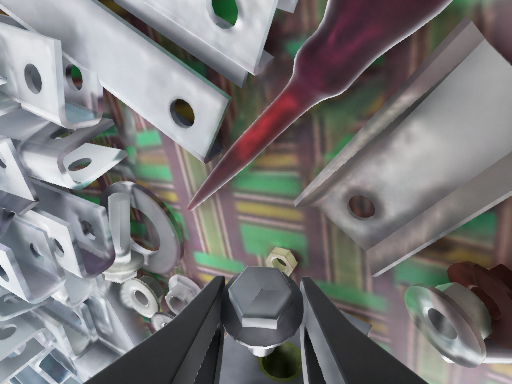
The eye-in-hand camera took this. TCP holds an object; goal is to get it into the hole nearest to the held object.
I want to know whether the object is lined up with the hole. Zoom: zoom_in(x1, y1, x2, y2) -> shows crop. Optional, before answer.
zoom_in(190, 214, 360, 384)
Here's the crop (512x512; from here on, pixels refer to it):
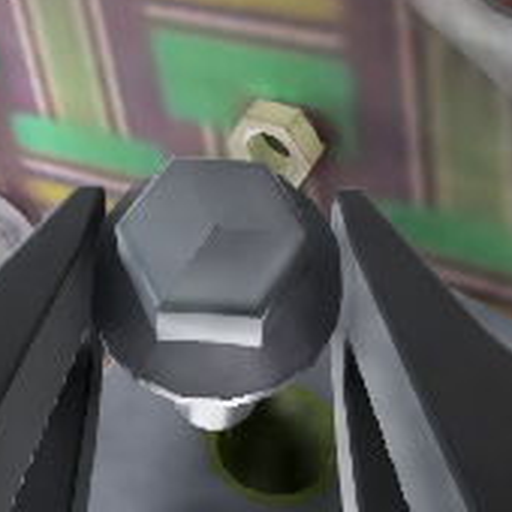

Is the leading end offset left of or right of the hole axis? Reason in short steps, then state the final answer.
Leading end at [215, 387], hole at [273, 440]
Gap along the axis ≈ 9.2 mm
Pushed straight in, it lands at [215, 438]
Its miss has a component of 58.7 px left
Scale that way ≈ 8.4 px/mm
Offset = 58.7 / 8.4 = 7.0 mm
Final answer: left

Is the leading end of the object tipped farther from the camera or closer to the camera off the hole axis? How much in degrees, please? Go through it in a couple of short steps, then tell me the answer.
If it were straight, the object would be seen about 38° from end-on
It's seen about 22° from end-on
Its back end leans 38 - 22 = 16° closer to the camera, so its leading end points farther from the camera
Final answer: farther, 16°
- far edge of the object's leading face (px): [218, 343]
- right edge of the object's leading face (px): [261, 390]
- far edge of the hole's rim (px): [274, 389]
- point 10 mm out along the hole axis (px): [276, 384]
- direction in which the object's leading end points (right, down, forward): [0.01, 0.71, 0.71]
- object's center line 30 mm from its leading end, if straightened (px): [218, 190]
